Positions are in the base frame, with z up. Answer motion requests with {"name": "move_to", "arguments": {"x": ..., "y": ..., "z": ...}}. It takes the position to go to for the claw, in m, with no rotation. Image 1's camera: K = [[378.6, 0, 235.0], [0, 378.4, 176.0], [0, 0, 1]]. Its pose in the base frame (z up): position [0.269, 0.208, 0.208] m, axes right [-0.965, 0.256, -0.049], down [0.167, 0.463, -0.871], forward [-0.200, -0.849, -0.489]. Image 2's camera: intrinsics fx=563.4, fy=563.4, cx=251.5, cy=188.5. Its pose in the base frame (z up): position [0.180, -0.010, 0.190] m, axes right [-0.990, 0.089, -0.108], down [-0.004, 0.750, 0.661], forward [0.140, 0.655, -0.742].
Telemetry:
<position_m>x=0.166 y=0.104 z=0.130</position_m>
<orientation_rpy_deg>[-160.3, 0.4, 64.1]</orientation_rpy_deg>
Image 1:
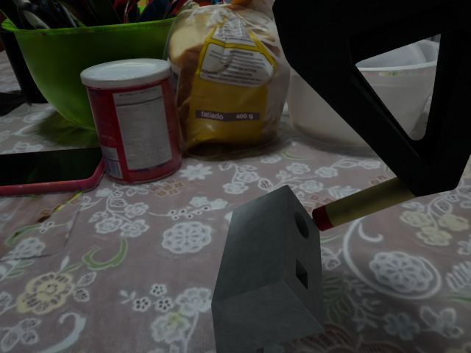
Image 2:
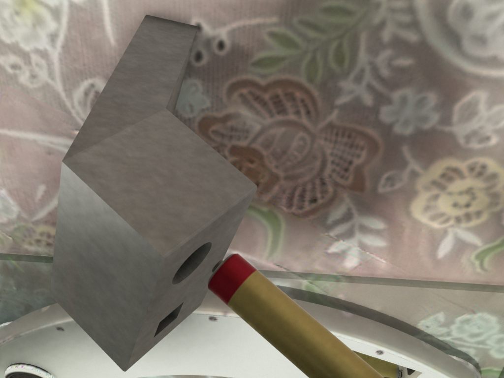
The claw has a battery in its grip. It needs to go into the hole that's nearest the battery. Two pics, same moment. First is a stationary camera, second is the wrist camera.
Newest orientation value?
[-160.3, 0.4, 64.1]
